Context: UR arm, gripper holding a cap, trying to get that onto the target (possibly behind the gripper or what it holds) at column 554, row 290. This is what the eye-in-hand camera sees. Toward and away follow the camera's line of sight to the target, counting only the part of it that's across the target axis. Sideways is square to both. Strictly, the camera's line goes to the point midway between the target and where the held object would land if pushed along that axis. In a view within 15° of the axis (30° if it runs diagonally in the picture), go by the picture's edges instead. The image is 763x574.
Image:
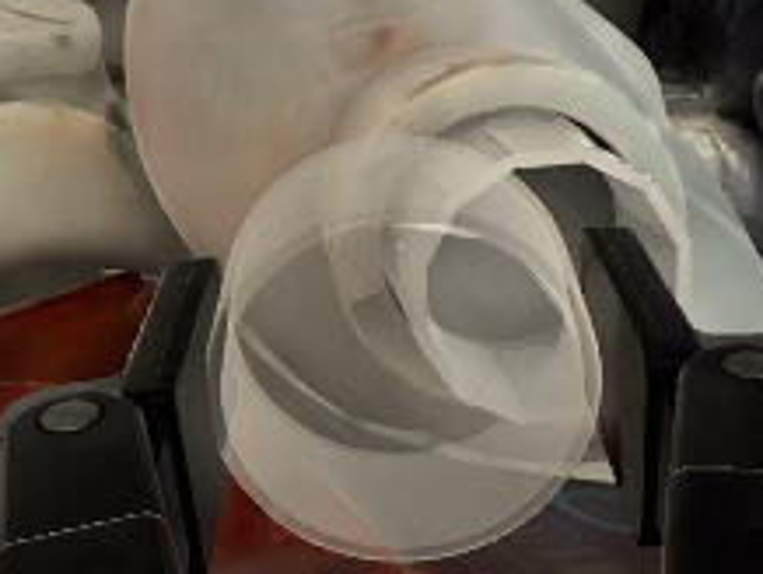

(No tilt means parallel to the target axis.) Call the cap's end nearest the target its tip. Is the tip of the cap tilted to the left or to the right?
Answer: The tip is tilted to the right.

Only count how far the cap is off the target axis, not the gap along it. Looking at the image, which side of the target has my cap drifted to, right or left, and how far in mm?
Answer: Left, 18.8 mm

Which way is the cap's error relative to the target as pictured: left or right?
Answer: Left

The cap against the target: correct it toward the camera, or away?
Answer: away

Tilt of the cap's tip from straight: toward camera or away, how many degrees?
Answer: Toward, 2°

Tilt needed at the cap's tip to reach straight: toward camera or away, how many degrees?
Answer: Away, 2°

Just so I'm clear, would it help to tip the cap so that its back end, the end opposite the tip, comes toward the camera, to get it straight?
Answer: Yes
